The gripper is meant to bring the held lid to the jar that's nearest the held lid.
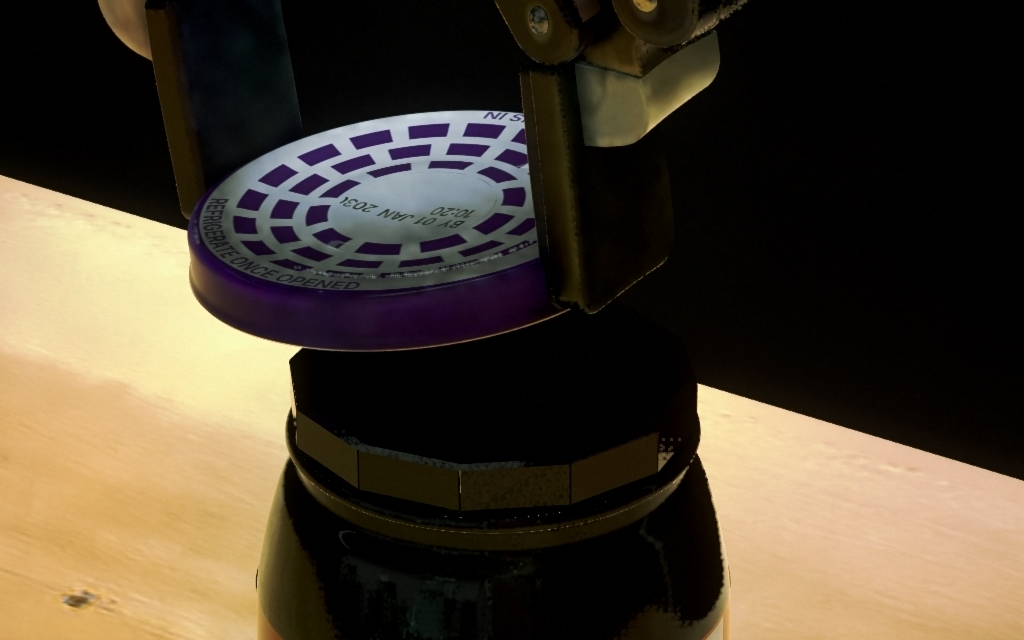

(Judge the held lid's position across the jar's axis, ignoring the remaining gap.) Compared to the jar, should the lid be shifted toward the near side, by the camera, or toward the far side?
Toward the far side, 0.9 mm.

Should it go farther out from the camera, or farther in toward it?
Farther out from the camera, 0.9 mm.

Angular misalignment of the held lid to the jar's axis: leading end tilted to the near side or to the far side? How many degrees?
near side, 2°

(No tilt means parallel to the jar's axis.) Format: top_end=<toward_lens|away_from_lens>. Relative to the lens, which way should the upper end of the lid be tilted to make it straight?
top_end=toward_lens

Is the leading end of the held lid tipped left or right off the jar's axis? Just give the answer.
right

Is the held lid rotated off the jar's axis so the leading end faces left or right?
right

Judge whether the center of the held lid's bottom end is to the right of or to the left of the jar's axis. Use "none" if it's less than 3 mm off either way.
left

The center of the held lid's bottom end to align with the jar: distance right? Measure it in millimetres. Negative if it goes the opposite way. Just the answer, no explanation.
10.2
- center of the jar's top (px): (492, 372)
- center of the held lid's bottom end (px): (420, 250)
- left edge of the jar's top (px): (286, 375)
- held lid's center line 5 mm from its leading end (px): (416, 218)
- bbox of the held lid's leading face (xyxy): [190, 158, 652, 353]
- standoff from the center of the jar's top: 20.4 mm
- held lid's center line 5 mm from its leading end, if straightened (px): (420, 219)
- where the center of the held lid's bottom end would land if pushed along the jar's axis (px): (423, 375)
